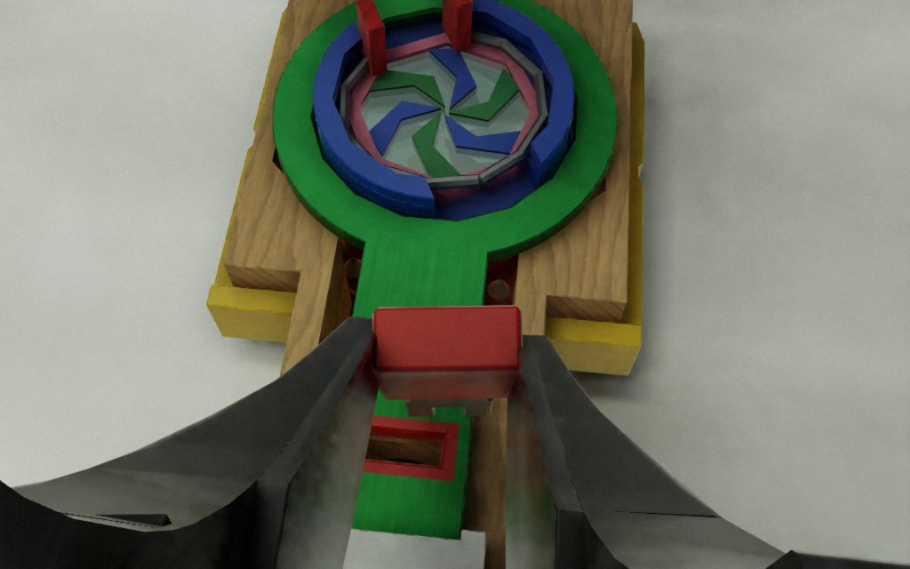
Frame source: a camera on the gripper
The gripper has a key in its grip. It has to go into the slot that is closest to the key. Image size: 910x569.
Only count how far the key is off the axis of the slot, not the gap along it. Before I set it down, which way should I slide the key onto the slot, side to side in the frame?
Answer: Left
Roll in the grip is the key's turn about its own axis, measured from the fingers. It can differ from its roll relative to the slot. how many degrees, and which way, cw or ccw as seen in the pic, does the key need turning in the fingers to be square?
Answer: 7° cw
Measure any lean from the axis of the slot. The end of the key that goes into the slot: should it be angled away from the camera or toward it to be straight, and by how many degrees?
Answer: Toward the camera, 9°
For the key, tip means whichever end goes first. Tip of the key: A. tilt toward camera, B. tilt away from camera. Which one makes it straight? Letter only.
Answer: A
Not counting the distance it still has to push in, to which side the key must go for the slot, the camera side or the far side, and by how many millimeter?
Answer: To the camera side, 5.2 mm.
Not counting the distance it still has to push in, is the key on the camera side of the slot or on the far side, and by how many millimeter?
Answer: On the far side, 5.2 mm.
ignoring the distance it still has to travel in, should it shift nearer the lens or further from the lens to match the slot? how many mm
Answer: nearer the lens, 5.2 mm
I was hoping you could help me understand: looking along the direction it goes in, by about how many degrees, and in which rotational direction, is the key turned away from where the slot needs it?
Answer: 7° counterclockwise
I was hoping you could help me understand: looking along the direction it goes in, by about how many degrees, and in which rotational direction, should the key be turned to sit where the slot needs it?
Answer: 7° clockwise
